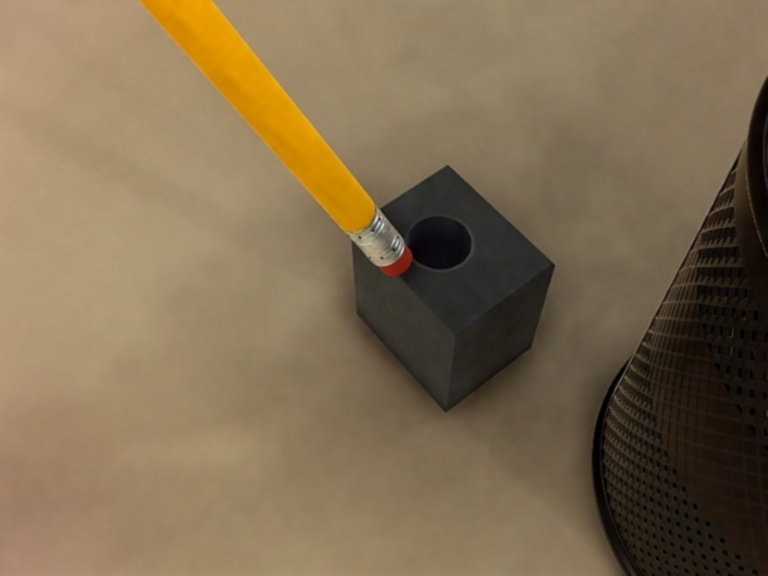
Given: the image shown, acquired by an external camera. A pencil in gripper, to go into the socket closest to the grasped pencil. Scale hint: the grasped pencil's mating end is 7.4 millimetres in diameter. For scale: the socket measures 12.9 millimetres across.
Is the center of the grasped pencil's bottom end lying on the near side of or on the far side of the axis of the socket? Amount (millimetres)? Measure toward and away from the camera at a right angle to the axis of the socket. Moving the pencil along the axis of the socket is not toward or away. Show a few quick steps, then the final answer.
Lower end at [397, 262], socket at [439, 242]
Gap along the axis ≈ 3.1 mm
Pushed straight in, it lands at [397, 270]
Its miss has a component of 30.3 px to the near side
Scale that way ≈ 4.24 px/mm
Offset = 30.3 / 4.24 = 7.1 mm
Answer: 7.1 mm to the near side
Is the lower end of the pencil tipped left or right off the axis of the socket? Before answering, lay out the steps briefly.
Lower end at [397, 262]
50 mm back along its center line: [254, 93]
If it were straight, that would be at [398, 72]
The difference has a component of 146.5 px left
At about 6.81 px/mm, that's 146.5 / 6.81 = 21.5 mm
Its tail end leans asin(21.5 / 50) = 25° that way, so its lower end points right
Answer: right
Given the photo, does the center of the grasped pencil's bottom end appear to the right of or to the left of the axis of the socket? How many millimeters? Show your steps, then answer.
Lower end at [397, 262], socket at [439, 242]
Gap along the axis ≈ 3.1 mm
Pushed straight in, it lands at [397, 270]
Its miss has a component of 40.8 px left
Scale that way ≈ 5.07 px/mm
Offset = 40.8 / 5.07 = 8.0 mm
Answer: 8.0 mm left
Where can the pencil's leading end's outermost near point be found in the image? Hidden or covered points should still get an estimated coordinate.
[396, 276]
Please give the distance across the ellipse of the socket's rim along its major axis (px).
64
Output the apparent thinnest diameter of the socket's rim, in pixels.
53
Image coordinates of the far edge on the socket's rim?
[440, 216]
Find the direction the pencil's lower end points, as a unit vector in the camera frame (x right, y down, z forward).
[0.44, 0.48, 0.76]
